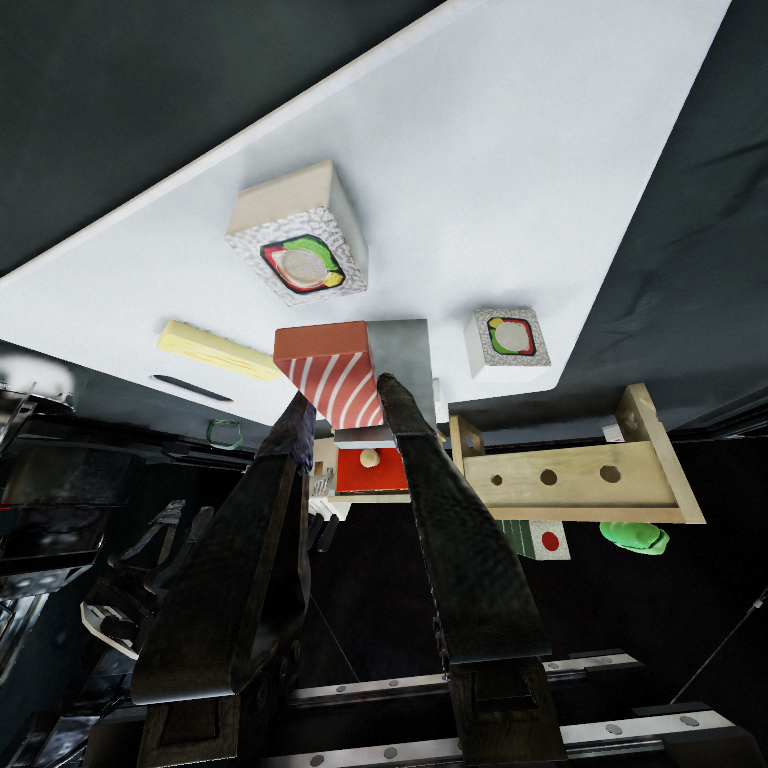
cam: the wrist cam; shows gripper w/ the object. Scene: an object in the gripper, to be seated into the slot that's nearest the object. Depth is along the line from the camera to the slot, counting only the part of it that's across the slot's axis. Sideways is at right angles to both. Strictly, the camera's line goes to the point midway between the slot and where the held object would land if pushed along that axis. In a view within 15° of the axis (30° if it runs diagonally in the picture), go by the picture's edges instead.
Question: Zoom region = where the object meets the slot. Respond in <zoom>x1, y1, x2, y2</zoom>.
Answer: <zoom>290, 340, 420, 470</zoom>
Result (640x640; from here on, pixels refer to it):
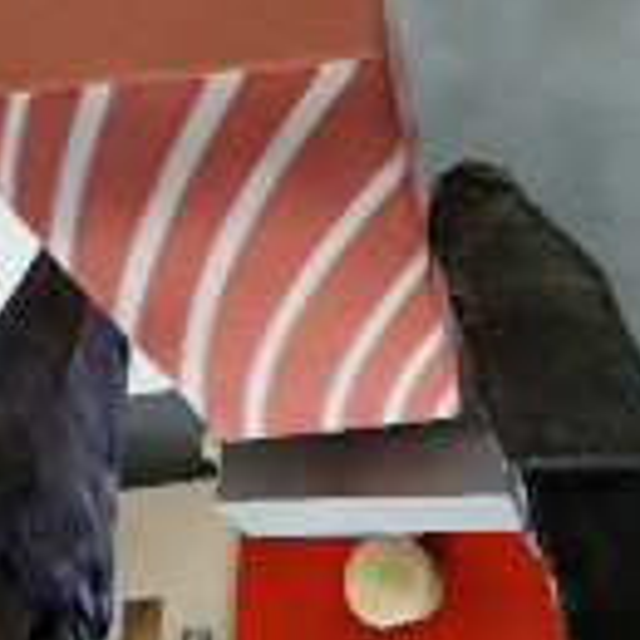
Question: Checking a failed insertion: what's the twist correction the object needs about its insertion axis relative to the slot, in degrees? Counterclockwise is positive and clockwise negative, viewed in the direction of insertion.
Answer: -5°
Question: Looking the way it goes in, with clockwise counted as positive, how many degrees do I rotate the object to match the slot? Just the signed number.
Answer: +5
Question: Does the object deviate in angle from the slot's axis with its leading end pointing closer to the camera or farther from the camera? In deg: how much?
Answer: 1° farther
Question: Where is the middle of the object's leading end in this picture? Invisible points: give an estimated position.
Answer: (339, 381)
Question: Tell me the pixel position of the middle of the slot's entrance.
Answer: (428, 376)
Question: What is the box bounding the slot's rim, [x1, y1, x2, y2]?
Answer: [301, 316, 557, 438]
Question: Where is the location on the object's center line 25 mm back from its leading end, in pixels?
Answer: (301, 303)
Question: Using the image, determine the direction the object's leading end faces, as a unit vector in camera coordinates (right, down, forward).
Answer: [0.05, 0.39, 0.92]
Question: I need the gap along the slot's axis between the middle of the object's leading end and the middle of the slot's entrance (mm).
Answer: 2
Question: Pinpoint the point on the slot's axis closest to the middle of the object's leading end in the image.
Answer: (426, 371)
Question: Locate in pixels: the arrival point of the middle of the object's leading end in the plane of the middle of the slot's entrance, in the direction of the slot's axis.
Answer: (341, 386)
